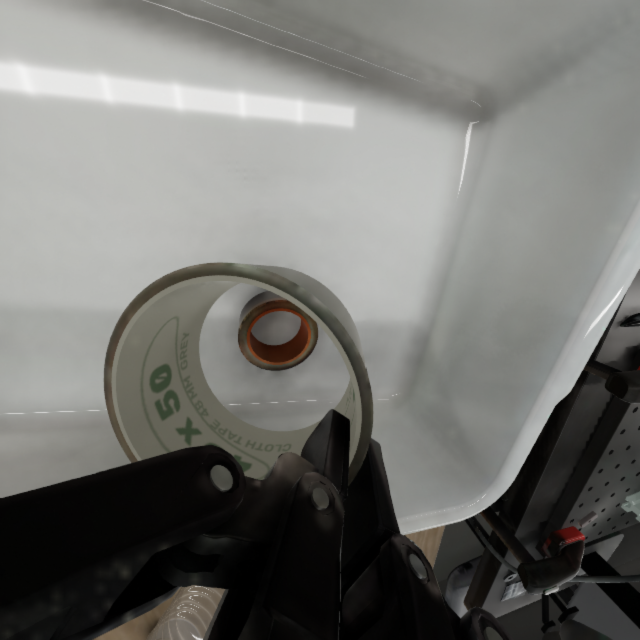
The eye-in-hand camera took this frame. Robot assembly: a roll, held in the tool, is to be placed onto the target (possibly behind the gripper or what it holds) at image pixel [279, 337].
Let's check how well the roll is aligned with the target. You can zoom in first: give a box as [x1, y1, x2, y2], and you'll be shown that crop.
[130, 250, 410, 530]
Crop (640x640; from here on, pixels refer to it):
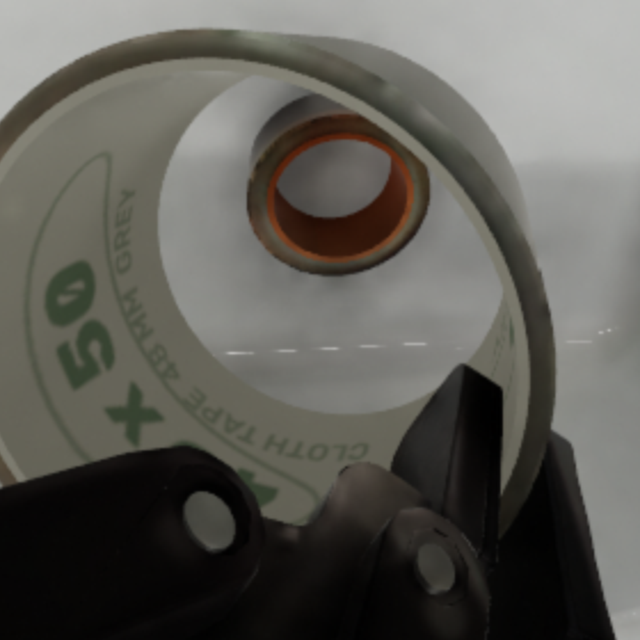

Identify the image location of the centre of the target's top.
(342, 200)

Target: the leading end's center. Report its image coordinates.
(328, 247)

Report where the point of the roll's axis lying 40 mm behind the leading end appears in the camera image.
(255, 337)

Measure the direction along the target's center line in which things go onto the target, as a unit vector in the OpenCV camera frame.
[-0.25, -0.36, 0.90]

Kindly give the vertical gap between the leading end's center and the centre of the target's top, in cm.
3.15 cm

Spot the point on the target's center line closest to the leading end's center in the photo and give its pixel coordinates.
(359, 261)

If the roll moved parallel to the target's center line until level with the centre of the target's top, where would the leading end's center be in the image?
(317, 188)

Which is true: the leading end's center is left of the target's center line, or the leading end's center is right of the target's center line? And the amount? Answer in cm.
left, 0.56 cm

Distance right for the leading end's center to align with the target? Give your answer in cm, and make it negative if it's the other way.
0.56

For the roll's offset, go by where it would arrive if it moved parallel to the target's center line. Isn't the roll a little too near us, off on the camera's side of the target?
Yes

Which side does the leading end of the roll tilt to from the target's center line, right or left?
right

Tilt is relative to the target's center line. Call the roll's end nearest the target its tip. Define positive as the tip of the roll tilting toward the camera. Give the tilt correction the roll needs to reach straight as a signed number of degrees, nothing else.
15

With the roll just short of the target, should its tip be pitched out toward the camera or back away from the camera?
Out toward the camera
